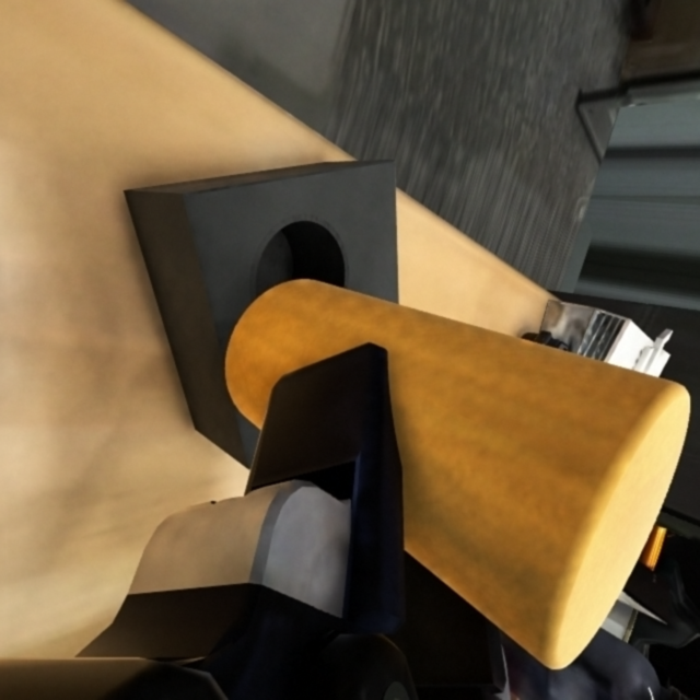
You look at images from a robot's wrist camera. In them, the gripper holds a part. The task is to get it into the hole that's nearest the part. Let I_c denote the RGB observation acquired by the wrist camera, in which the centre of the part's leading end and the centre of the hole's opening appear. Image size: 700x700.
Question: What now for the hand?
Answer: Swing the part's rear end 3° up in the image and 6° away from the camera, pivoting on its leading end. Move the part 20 mm up in the image and 23 mm away from the camera. Then push it straight in.
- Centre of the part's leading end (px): (295, 355)
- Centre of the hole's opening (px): (304, 281)
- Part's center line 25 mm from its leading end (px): (363, 391)
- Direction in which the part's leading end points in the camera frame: [-0.65, -0.29, 0.71]
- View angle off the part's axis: 39°
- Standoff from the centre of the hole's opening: 30 mm
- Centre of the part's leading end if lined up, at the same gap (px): (374, 298)
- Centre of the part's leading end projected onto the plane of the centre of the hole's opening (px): (228, 327)
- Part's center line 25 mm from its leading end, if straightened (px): (373, 386)
